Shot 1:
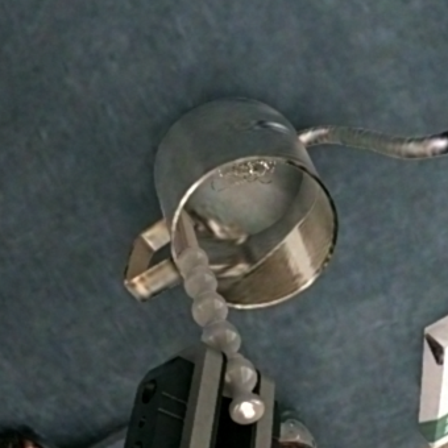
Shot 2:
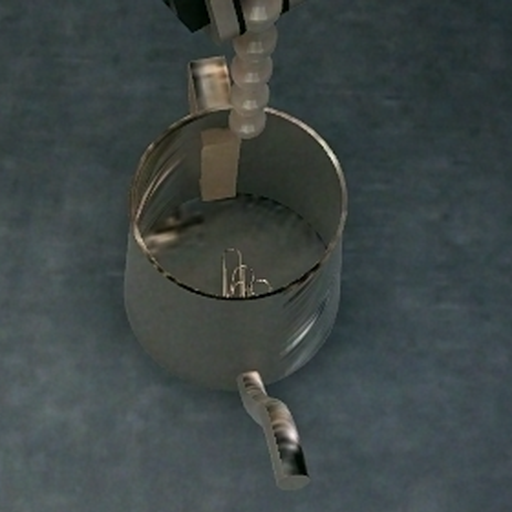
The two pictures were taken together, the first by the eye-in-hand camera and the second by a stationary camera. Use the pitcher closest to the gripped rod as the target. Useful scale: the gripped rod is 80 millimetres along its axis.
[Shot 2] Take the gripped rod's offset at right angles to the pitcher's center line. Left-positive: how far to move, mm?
1 mm
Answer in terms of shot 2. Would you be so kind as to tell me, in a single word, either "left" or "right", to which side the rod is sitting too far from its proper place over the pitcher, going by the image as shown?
right
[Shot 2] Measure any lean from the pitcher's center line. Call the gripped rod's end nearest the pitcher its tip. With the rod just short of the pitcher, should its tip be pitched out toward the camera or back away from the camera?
Out toward the camera
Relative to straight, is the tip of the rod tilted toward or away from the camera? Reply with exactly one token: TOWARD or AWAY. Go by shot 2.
AWAY
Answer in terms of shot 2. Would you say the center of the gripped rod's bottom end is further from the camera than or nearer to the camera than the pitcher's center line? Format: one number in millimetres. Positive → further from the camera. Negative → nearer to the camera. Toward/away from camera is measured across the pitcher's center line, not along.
25
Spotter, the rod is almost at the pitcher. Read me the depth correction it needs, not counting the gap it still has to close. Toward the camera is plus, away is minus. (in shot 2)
+25 mm
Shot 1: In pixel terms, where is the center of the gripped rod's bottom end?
(192, 259)
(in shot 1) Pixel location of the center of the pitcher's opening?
(256, 238)
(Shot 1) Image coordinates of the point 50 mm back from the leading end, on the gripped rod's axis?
(221, 339)
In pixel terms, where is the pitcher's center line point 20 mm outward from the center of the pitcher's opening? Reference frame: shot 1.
(267, 265)
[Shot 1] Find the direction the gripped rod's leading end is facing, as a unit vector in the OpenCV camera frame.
[-0.25, -0.49, 0.83]
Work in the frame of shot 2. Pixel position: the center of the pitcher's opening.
(236, 199)
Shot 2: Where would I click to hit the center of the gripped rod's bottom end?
(247, 122)
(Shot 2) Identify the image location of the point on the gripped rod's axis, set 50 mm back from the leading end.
(255, 40)
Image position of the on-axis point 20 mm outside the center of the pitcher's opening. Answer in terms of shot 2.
(238, 167)
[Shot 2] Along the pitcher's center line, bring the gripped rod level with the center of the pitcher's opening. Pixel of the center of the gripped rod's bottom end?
(247, 124)
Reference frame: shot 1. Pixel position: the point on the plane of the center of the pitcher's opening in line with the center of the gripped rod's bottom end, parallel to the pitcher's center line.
(192, 257)
